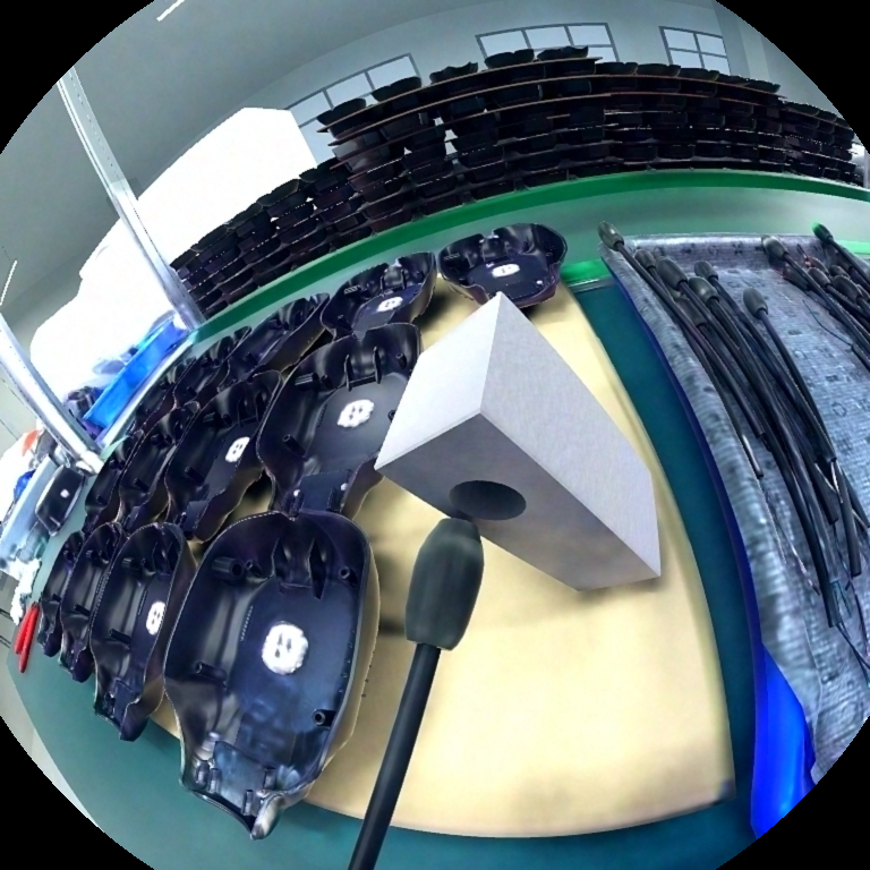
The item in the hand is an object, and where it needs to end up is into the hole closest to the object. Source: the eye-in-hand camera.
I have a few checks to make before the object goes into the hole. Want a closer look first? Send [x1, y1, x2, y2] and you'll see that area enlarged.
[290, 430, 630, 770]
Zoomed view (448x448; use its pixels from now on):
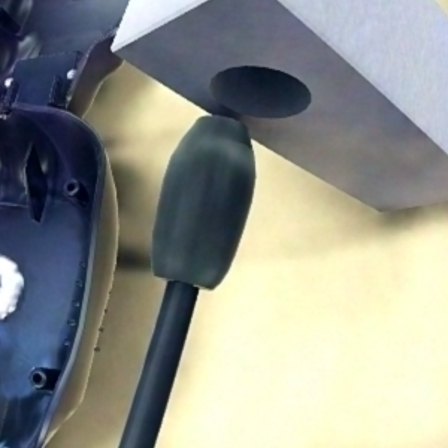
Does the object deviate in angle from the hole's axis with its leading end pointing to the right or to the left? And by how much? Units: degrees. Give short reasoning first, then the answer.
Leading end at (222, 127)
30 mm back along its center line: (180, 303)
If it were straight, that would be at (181, 303)
The difference has a component of 1.2 px to the left
At about 6.83 px/mm, that's 1.2 / 6.83 = 0.2 mm
Its tail end leans asin(0.2 / 30) = 0° that way
Answer: 0°
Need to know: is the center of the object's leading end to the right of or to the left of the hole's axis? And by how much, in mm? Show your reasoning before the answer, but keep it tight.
Leading end at (222, 127), hole at (260, 94)
Gap along the axis ≈ 1.7 mm
Pushed straight in, it lands at (224, 118)
Its miss has a component of 30.5 px to the left
Scale that way ≈ 6.21 px/mm
Offset = 30.5 / 6.21 = 4.9 mm
Answer: Left, 4.9 mm
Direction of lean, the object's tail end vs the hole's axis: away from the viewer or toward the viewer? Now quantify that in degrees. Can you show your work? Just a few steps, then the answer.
If it were straight, the object would be seen about 65° from end-on
It's seen about 67° from end-on
Its tail end leans 67 - 65 = 2° away from the viewer, so its leading end points toward the viewer
Answer: Away, 2°
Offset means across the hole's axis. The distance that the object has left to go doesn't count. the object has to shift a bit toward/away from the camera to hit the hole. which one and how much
toward, 10.5 mm
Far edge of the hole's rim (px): (254, 117)
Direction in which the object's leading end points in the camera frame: [0.23, -0.77, 0.60]
